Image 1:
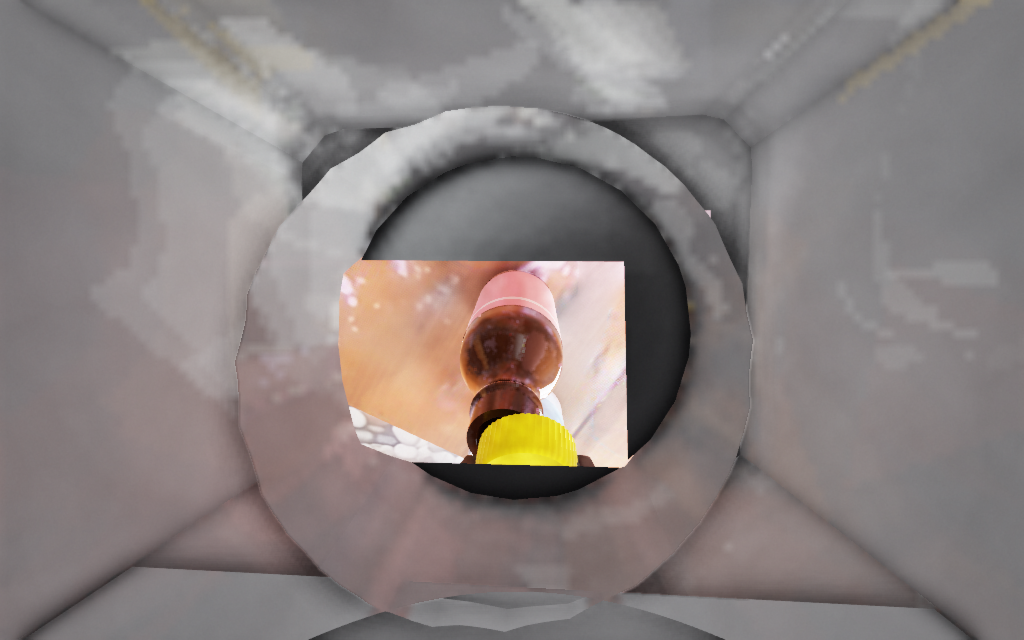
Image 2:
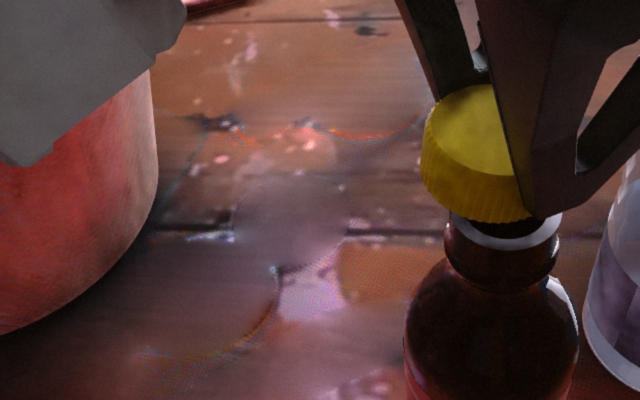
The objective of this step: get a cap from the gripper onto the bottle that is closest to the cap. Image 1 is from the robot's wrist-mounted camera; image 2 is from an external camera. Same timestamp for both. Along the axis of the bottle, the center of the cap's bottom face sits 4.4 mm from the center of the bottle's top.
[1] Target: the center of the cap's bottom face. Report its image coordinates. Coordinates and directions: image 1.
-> (527, 449)

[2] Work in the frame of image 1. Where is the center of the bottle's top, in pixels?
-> (504, 440)

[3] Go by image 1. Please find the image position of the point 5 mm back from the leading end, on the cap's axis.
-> (526, 462)

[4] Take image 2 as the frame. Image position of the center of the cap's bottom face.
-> (487, 171)

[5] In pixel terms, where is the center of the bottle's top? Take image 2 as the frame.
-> (504, 206)

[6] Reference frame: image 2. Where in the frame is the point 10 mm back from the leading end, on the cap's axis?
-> (494, 140)

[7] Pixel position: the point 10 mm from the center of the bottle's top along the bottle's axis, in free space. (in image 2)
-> (508, 176)

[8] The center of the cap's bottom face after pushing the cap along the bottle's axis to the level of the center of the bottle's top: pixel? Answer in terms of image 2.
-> (486, 184)

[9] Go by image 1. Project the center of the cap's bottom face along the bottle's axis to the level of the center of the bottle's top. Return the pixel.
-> (527, 440)

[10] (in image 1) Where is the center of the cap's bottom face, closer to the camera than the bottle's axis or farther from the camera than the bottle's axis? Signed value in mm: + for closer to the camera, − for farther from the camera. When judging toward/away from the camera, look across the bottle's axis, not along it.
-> +0.4

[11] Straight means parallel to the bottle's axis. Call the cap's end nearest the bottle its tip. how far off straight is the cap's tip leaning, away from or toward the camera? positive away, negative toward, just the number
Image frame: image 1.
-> -6°

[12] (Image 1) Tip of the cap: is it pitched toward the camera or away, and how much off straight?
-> Toward, 6°

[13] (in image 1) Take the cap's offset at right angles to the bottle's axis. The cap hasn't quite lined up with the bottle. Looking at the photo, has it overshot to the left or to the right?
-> It has overshot to the right.

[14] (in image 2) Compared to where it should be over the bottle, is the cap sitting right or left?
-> left

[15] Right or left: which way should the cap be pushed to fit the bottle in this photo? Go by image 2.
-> It should be pushed to the right.
